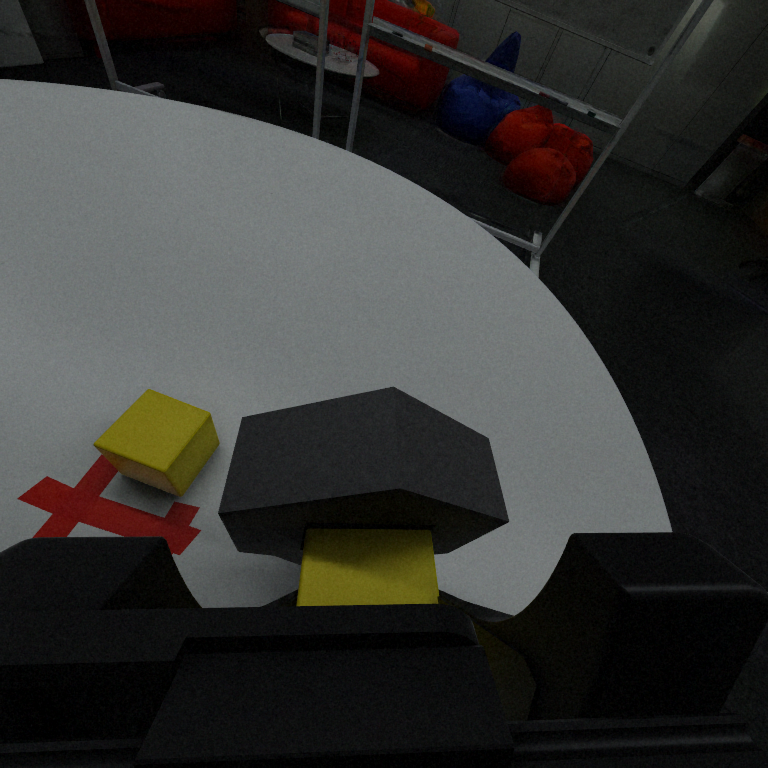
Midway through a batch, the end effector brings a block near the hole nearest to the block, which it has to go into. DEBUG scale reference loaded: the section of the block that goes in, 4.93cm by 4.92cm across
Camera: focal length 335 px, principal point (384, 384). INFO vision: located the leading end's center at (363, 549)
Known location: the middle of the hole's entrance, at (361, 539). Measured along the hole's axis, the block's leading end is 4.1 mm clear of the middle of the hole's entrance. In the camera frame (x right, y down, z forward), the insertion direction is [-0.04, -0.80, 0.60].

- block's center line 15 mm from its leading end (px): (363, 588)
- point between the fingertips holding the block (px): (363, 596)
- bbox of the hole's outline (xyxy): [299, 522, 436, 551]
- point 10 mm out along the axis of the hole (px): (361, 564)
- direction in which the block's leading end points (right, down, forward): [-0.04, -0.71, 0.70]
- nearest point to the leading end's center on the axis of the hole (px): (361, 549)
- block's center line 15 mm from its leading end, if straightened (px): (363, 589)
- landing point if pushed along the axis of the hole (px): (363, 539)

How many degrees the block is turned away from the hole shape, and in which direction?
5° counterclockwise

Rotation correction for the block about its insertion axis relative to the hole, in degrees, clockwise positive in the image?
+5

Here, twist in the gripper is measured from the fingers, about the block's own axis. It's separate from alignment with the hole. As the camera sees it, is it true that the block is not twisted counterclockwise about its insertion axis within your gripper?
Yes

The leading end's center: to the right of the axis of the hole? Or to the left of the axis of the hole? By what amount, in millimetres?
right, 0.9 mm

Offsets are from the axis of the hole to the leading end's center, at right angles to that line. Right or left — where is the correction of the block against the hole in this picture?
Left

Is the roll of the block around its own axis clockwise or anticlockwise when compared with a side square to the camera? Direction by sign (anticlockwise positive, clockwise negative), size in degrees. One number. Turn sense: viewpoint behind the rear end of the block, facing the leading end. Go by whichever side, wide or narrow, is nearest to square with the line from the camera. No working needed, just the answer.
-6

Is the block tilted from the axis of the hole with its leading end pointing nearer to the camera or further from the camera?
further
